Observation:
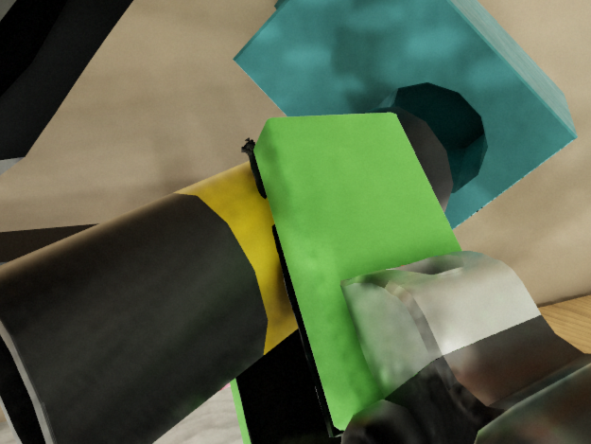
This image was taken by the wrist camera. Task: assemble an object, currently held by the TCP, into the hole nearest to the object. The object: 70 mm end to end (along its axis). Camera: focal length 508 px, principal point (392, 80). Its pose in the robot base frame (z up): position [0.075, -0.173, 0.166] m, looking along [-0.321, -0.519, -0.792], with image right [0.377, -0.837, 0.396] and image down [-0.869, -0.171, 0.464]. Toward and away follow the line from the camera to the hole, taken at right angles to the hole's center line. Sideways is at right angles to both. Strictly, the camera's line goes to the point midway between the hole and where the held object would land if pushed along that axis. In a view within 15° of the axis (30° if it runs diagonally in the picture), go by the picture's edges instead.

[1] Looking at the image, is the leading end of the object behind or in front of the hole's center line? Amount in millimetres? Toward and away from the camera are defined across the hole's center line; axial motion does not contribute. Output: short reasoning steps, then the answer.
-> Leading end at (399, 165), hole at (426, 141)
Gap along the axis ≈ 8.7 mm
Pushed straight in, it lands at (408, 150)
Its miss has a component of 16.2 px away from the viewer
Scale that way ≈ 4.03 px/mm
Offset = 16.2 / 4.03 = 4.0 mm
=> 4.0 mm behind

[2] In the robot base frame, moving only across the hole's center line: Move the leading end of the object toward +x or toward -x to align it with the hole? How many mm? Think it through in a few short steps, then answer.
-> Move to the right ≈ 2.7 mm, along [-0.02, -0.77, 0.64]
Move away from the viewer ≈ -4.0 mm, along [-1.00, 0.02, -0.01]
x: 2.7 × -0.02 + -4.0 × -1.0 = 3.9 mm
=> 3.9 mm +x

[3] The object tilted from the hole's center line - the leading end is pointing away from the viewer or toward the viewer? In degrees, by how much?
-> 12 degrees toward

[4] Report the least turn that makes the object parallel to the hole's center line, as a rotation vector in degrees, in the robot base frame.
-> [22, 9, -7]

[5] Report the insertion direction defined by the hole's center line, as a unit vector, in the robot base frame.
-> [0.00, -0.64, -0.77]

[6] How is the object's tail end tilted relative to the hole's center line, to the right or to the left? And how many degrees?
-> 22 degrees left

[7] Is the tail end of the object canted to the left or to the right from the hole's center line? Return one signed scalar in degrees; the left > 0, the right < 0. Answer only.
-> +22

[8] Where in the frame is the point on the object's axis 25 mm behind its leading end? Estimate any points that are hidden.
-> (314, 216)

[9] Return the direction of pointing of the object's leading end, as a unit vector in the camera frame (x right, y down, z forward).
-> [0.61, -0.23, 0.76]

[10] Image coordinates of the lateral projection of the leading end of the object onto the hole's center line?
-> (419, 156)
